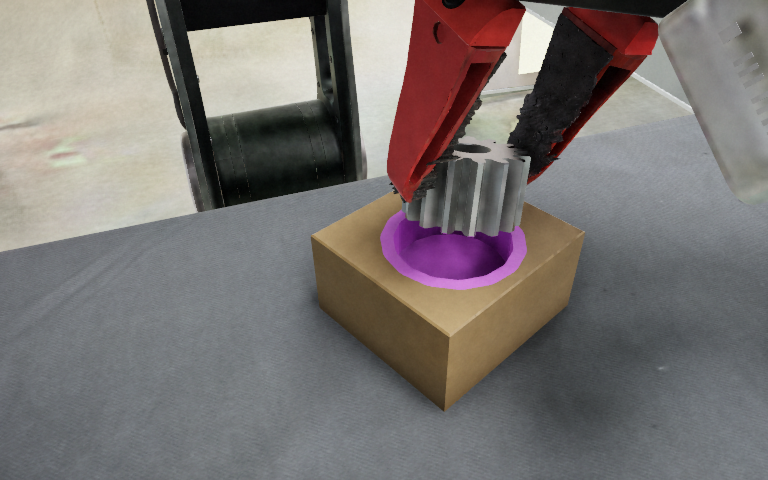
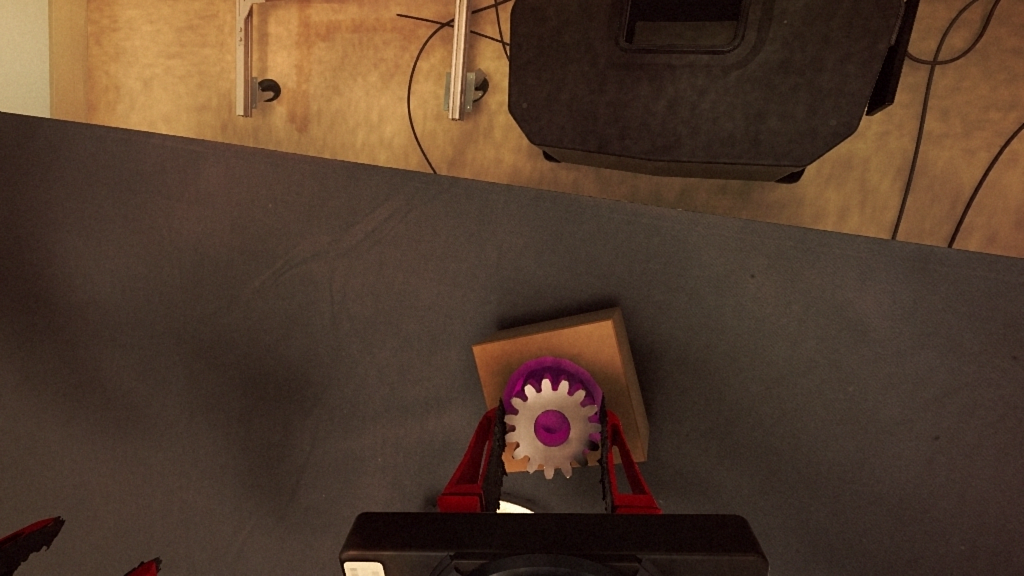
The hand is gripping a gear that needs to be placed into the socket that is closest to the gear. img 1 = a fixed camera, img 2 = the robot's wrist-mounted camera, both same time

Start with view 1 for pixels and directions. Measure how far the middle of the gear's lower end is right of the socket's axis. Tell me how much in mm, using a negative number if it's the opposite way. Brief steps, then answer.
Leading end at (460, 216), socket at (452, 239)
Gap along the axis ≈ 10.0 mm
Pushed straight in, it lands at (458, 237)
Its miss has a component of 5.6 px right
Scale that way ≈ 2.72 px/mm
Offset = 5.6 / 2.72 = 2.1 mm
Answer: +2.1

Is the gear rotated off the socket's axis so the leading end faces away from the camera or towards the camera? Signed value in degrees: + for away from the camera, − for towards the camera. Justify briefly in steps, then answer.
If it were straight, the gear would be seen about 54° from end-on
It's seen about 72° from end-on
Its tail end leans 72 - 54 = 18° away from the camera, so its leading end points towards the camera
Answer: -18

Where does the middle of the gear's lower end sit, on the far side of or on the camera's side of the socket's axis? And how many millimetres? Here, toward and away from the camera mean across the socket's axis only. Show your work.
View 1: leading end at (460, 216), socket at (452, 239)
View 2: leading end at (552, 417), socket at (553, 408)
Let g be the gap along the axis, d the offset away from view 1's camera, and s the offset to the right in view 1
s ≈ 2.1 mm
In view 1 it looks 8.5 mm out along the axis: 0.78 g + 0.62 d = 8.5
In view 2 it looks 3.5 mm out along the axis: 0.43 g - 0.9 d + 0.08 s = 3.5
Solving: g = 10.0 mm, d = 1.1 mm
Answer: Far side, 1.1 mm

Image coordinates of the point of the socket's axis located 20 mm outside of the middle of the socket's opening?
(455, 194)

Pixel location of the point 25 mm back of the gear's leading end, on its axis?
(468, 147)

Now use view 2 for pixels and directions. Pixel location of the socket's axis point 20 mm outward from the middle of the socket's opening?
(542, 424)

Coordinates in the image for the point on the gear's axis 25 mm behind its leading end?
(552, 428)

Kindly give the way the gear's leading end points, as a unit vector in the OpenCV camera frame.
[0.10, 0.11, 0.99]

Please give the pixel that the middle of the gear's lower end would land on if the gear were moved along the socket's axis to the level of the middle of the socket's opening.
(557, 410)

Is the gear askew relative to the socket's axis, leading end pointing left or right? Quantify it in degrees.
Left, 13°

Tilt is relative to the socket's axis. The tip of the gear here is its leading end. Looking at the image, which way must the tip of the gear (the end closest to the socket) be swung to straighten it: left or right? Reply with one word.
right
